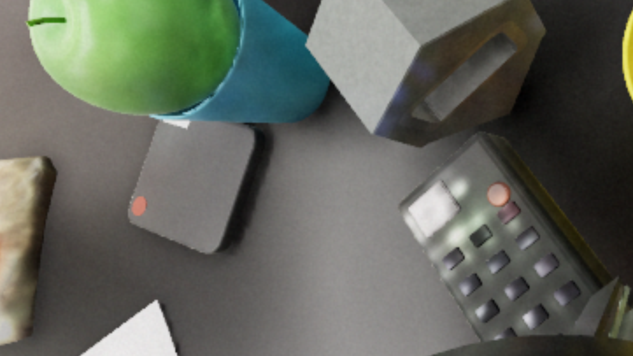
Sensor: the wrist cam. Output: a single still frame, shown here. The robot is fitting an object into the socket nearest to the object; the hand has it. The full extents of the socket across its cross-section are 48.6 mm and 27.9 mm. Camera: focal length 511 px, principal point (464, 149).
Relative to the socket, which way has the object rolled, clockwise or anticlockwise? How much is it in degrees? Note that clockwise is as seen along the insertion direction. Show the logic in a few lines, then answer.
Across its leading end, its midline runs from (410, 205) to (491, 131)
Matched to the socket, that would run from (407, 205) to (493, 132)
So it's rolled about 5° anticlockwise
Answer: anticlockwise, 5 degrees

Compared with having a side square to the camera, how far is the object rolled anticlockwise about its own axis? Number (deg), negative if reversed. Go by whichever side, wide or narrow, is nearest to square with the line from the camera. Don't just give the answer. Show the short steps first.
Across its leading end, its midline runs from (410, 205) to (491, 131)
Square to the camera, that would run from (402, 202) to (497, 137)
So it's rolled about 19° anticlockwise
Answer: 19

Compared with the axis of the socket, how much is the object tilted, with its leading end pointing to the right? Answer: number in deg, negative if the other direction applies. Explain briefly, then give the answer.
Leading end at (449, 169)
50 mm back along its center line: (526, 280)
If it were straight, that would be at (533, 276)
The difference has a component of 6.8 px to the left
At about 2.87 px/mm, that's 6.8 / 2.87 = 2.4 mm
Its tail end leans asin(2.4 / 50) = 3° that way, so its leading end points to the right
Answer: 3
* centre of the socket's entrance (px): (465, 80)
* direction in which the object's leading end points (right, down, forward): [-0.54, -0.74, 0.40]
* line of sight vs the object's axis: 68 degrees

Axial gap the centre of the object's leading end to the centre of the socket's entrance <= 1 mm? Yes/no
no
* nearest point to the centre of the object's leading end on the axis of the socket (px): (505, 126)
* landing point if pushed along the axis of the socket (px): (412, 121)
